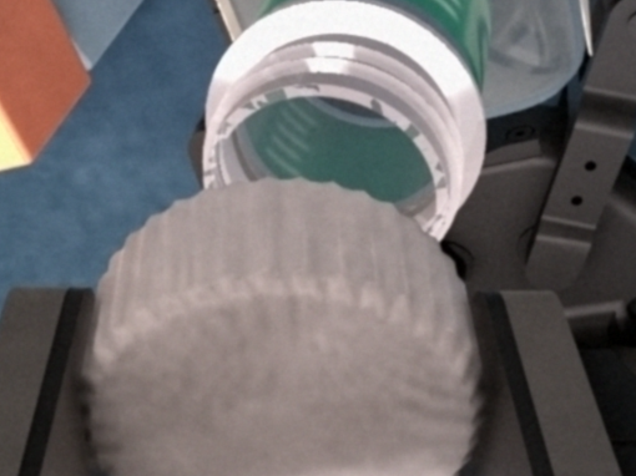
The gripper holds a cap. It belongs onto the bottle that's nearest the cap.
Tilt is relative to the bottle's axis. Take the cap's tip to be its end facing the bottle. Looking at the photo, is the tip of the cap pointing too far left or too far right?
It's pointing too far left.
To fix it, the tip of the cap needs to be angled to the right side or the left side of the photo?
It needs to be angled to the right side.
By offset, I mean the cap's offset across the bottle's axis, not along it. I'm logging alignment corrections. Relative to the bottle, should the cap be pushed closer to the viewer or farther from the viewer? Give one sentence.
It should be pushed farther from the viewer.
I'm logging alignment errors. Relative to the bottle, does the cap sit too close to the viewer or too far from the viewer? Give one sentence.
It sits too close to the viewer.
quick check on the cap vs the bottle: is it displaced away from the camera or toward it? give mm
toward the camera, 2.5 mm
